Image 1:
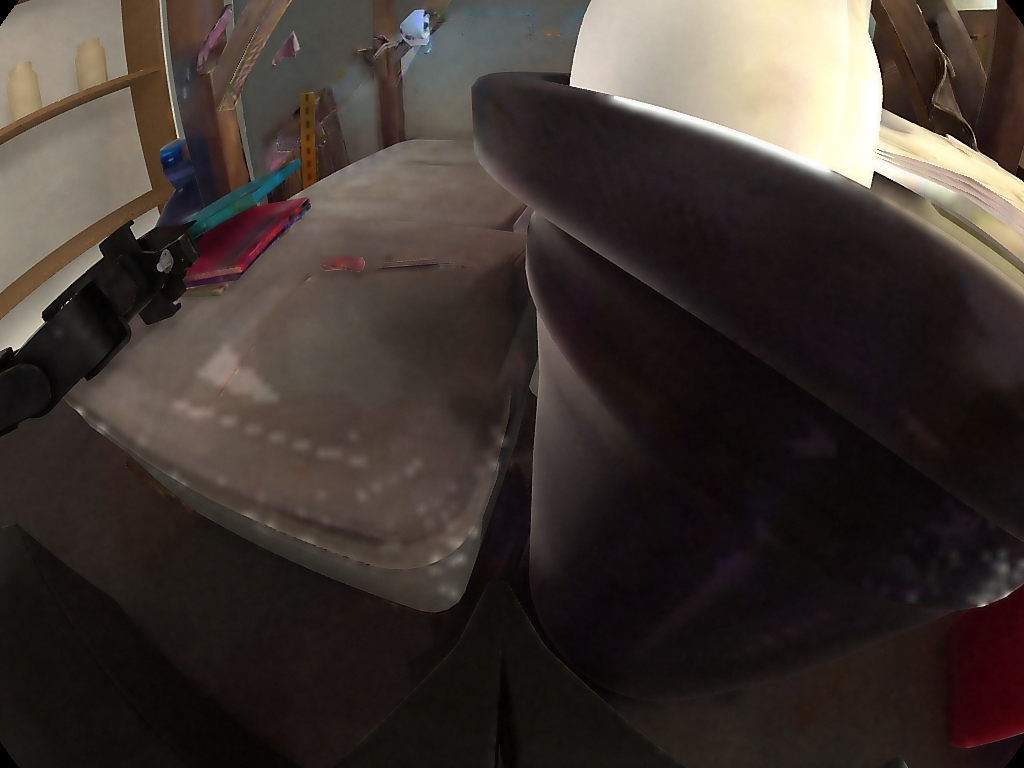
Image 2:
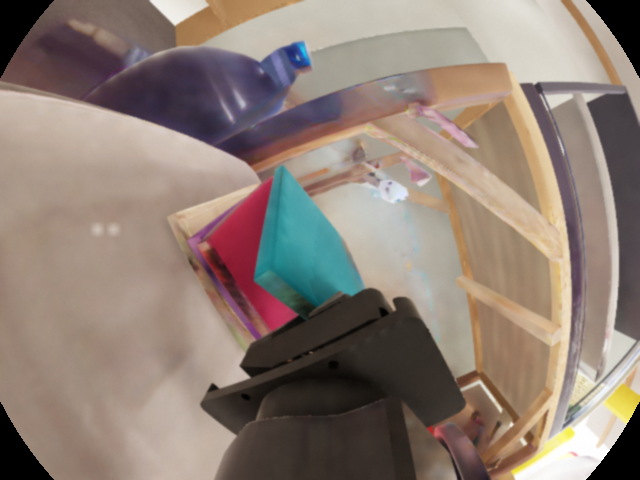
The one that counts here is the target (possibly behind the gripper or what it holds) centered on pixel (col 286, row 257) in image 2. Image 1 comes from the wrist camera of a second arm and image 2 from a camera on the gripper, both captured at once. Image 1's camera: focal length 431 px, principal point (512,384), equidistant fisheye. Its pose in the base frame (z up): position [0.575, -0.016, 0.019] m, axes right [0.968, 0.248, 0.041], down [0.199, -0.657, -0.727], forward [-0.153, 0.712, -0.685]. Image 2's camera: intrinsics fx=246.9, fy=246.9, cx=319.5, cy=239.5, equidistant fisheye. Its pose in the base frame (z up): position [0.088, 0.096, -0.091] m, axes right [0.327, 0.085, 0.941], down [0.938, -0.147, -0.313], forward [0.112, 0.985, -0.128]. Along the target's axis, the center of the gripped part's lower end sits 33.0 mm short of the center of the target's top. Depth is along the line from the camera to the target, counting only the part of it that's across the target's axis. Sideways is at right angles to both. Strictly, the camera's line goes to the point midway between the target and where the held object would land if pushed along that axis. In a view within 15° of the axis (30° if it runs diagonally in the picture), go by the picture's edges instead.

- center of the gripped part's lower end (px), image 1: (226,211)
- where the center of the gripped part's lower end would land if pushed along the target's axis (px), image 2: (289,266)
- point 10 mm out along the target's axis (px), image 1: (227,226)
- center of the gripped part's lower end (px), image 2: (320,256)
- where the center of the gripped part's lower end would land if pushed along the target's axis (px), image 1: (232,234)
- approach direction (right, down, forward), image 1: [-0.04, 0.73, 0.69]
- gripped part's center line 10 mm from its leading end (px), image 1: (222,204)
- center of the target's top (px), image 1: (229,233)
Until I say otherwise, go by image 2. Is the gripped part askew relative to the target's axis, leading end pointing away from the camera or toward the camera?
away
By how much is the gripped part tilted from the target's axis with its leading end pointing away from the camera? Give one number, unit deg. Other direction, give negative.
5
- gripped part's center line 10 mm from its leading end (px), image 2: (328,250)
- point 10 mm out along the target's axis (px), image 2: (295,254)
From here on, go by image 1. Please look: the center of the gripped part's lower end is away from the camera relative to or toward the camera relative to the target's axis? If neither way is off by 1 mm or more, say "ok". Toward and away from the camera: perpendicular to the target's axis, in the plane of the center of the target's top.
toward
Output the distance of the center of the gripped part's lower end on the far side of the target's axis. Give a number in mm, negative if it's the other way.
-8.3
